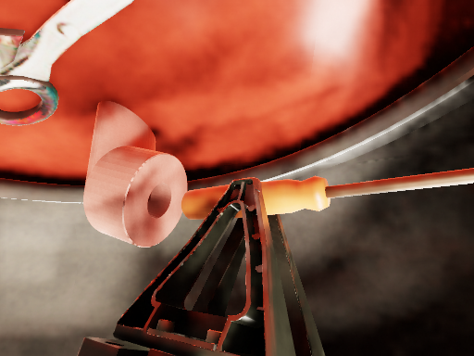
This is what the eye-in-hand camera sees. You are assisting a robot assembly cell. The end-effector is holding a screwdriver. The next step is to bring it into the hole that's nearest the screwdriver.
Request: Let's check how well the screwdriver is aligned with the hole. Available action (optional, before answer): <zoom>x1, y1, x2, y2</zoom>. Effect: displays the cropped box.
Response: <zoom>140, 150, 250, 260</zoom>
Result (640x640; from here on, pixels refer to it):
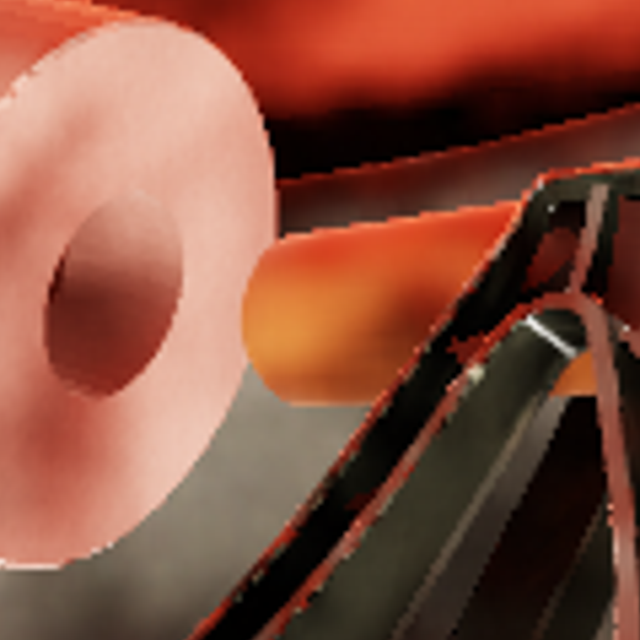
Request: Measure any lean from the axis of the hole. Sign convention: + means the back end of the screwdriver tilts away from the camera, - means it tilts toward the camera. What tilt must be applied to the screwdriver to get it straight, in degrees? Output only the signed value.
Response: +10.8
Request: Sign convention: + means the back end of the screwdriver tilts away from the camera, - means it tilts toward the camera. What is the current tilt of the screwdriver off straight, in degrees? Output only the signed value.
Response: -10.8
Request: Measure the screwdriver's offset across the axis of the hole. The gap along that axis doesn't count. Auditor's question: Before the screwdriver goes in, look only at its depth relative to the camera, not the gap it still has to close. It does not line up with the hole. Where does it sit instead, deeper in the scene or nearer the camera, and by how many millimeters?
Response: Nearer the camera, 1.5 mm
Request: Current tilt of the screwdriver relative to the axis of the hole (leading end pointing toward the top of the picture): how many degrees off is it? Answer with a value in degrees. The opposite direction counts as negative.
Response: -16.4
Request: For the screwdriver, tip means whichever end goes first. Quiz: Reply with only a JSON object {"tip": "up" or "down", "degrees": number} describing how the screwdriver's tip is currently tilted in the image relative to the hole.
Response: {"tip": "down", "degrees": 16.4}
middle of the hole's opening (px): (117, 296)
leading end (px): (268, 324)
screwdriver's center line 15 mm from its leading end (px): (396, 311)
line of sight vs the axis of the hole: 53.5°
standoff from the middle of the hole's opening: 0.0186 m
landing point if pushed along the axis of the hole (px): (113, 279)
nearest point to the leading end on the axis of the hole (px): (271, 340)
